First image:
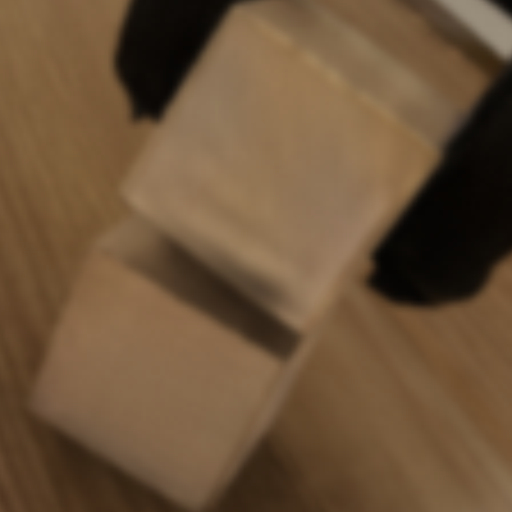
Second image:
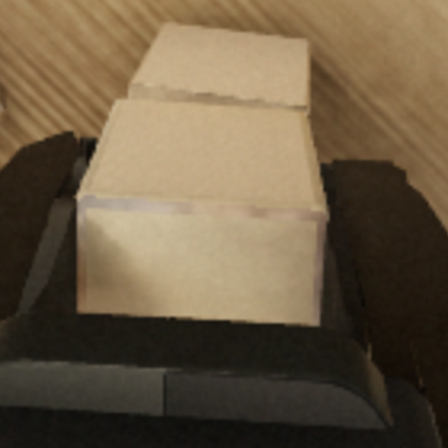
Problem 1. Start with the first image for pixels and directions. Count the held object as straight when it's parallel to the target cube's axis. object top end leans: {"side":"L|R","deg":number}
{"side":"R","deg":6}
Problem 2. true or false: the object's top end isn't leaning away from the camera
false
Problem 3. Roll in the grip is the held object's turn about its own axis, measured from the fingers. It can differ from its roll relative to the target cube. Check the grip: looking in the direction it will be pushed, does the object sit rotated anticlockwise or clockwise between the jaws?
It sits rotated clockwise between the jaws.
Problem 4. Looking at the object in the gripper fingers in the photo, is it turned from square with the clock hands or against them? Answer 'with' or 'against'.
with
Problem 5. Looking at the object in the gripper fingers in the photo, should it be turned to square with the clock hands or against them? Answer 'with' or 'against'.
against
